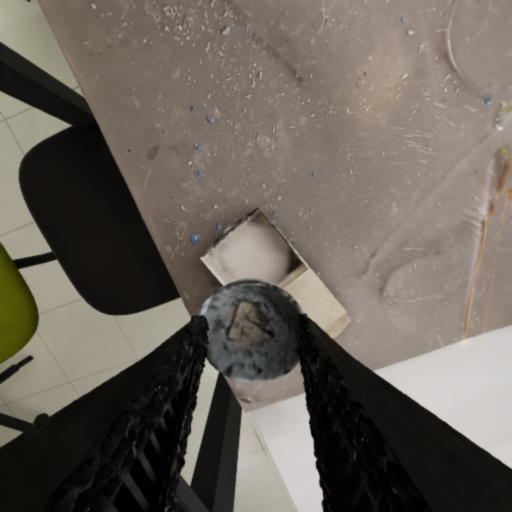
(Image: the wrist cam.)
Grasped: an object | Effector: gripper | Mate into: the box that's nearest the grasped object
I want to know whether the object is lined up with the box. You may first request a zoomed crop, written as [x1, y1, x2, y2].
[110, 170, 400, 460]
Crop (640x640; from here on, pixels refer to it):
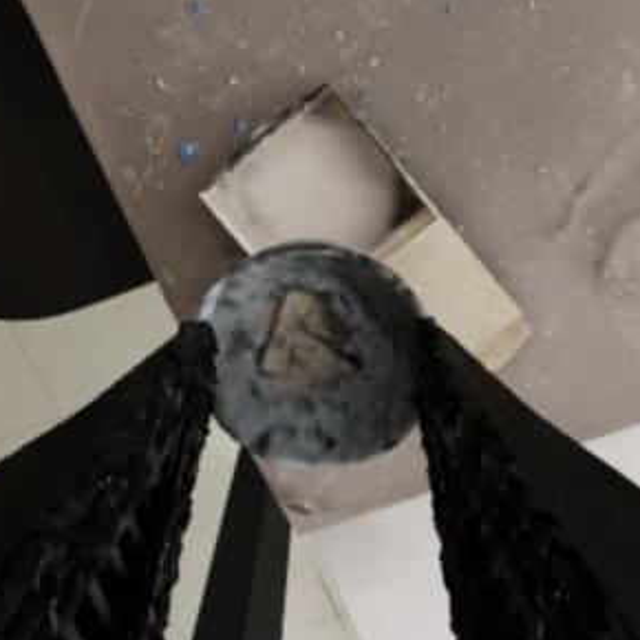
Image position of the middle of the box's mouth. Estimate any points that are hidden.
(320, 207)
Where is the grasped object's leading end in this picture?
(313, 335)
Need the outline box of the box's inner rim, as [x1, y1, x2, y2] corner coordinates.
[201, 85, 438, 317]
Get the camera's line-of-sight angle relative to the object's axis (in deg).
24°
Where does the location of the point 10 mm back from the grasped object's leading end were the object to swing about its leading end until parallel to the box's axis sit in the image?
(311, 359)
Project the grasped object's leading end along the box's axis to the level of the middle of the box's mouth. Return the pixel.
(316, 280)
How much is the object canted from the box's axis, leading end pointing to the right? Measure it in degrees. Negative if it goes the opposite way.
0
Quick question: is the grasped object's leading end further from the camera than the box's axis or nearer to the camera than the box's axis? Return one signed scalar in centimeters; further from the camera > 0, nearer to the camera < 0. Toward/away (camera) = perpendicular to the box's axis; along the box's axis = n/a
2.3
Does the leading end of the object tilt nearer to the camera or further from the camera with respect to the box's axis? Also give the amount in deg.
Further, 5°
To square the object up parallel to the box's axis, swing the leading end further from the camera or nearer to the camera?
Nearer
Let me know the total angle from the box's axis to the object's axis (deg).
5°
